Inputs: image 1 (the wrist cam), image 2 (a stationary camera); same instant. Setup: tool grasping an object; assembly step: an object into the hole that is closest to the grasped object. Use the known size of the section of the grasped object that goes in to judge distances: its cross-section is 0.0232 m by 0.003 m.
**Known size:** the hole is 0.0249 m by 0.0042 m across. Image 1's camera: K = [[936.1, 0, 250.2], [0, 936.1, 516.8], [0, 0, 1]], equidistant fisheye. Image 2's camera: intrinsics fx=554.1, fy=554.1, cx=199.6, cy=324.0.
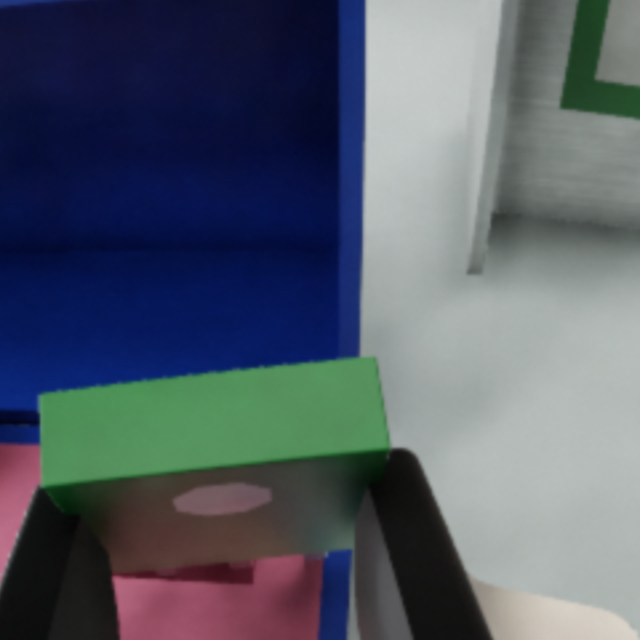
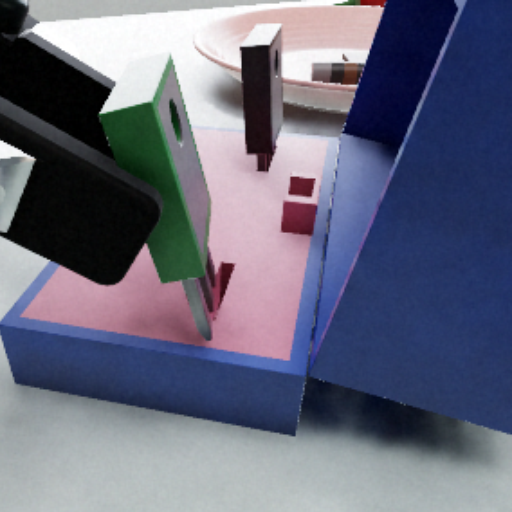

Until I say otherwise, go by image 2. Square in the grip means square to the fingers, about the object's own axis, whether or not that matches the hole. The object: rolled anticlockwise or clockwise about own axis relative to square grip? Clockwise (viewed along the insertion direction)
anticlockwise

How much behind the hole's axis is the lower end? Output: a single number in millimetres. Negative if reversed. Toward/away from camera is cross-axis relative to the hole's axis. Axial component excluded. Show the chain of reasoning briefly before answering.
Image 2: lower end at (211, 311), hole at (218, 289)
Image 1: lower end at (242, 563), hole at (168, 567)
Let g be the gap along the axis, d the offset away from image 2's camera, and s the offset to the right in image 2
s ≈ -1.6 mm
In image 2 it looks -5.3 mm out along the axis: 0.81 g + 0.59 d = -5.3
In image 1 it looks 10.1 mm across the axis (right is positive): -0.98 d + 0.2 s = 10.1
Solving: g = 1.2 mm, d = -10.6 mm
So: -10.6

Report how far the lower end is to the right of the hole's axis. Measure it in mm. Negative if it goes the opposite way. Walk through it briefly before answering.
Lower end at (211, 311), hole at (218, 289)
Gap along the axis ≈ 1.2 mm
Pushed straight in, it lands at (211, 315)
Its miss has a component of 6.4 px to the left
Scale that way ≈ 4.07 px/mm
Offset = 6.4 / 4.07 = 1.6 mm
So: -1.6

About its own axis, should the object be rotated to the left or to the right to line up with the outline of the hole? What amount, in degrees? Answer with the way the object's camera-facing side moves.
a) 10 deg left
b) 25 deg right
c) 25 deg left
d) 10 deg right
a

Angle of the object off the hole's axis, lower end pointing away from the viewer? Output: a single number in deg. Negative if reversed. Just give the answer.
0

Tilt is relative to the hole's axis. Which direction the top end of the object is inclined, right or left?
It is inclined to the left.

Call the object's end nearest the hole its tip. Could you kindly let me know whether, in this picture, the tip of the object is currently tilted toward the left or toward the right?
The tip is tilted toward the right.
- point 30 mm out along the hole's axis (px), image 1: (130, 447)
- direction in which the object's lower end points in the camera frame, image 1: [0.04, 0.28, 0.96]
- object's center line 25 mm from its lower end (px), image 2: (182, 220)
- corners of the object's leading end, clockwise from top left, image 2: (209, 285), (217, 284), (213, 341), (205, 342)
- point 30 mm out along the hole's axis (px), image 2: (221, 178)
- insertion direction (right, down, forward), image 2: [0.00, 0.77, 0.64]
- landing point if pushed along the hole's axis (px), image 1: (243, 567)

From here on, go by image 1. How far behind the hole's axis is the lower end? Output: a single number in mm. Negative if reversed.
-2.9

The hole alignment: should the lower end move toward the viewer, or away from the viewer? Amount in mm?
away, 2.9 mm
